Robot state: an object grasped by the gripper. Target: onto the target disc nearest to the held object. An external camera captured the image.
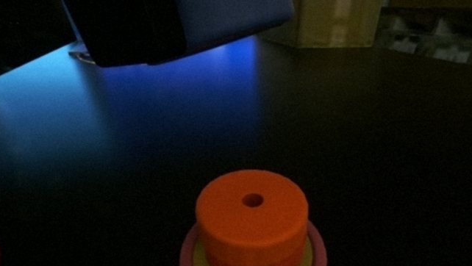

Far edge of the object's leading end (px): (228, 43)
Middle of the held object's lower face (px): (222, 43)
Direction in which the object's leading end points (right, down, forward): [0.29, 0.86, 0.41]
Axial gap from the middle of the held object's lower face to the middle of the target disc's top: 46.4 mm
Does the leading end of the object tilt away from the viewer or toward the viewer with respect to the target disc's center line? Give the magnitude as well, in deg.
Toward, 7.7°
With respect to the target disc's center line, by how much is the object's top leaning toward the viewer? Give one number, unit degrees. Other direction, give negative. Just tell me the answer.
-7.7
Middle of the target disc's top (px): (252, 199)
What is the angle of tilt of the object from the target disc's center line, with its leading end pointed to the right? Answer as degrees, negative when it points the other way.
18.3
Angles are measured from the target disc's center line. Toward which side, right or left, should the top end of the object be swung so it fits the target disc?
right
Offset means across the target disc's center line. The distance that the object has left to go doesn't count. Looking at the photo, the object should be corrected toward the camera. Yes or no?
Yes
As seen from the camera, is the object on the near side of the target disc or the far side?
far
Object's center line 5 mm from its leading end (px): (214, 20)
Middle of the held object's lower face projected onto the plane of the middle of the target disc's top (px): (229, 191)
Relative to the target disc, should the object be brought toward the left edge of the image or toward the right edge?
It should be brought toward the right edge.
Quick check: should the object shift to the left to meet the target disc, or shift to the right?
It should shift to the right.
